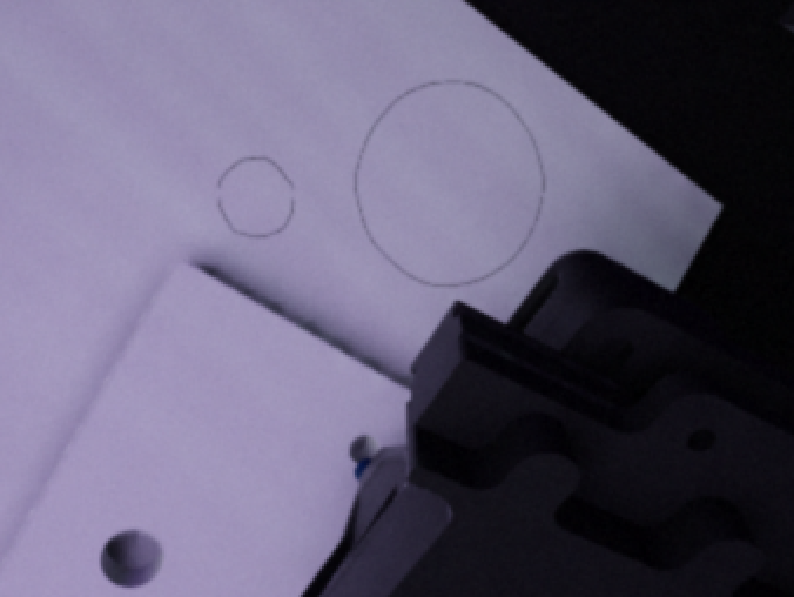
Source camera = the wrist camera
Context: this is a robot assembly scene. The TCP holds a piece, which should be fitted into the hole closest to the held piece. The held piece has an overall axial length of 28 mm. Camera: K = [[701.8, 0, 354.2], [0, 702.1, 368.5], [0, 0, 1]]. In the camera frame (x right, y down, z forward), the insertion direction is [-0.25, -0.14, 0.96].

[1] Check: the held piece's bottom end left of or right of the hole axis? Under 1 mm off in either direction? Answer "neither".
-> neither

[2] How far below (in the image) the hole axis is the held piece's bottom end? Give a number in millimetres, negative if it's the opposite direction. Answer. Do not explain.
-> 5.8

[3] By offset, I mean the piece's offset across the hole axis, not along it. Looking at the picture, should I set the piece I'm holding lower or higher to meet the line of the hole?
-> higher

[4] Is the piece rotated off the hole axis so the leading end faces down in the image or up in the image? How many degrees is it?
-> Can't tell exactly from this view: somewhere between 39.0° up and 20.0° down. A closer look or another angle would help.

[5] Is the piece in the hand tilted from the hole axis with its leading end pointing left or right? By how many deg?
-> Unclear from this view: probably between 38.0° left and 20.0° right. I'd look again from closer, or from another side.

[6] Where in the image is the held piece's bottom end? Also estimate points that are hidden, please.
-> [366, 471]

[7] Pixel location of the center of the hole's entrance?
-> [364, 450]

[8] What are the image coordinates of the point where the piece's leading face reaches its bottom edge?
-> [366, 484]

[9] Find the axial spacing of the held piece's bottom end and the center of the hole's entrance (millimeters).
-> 2.5 mm

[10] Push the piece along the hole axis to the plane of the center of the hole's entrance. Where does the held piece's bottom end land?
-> [364, 468]
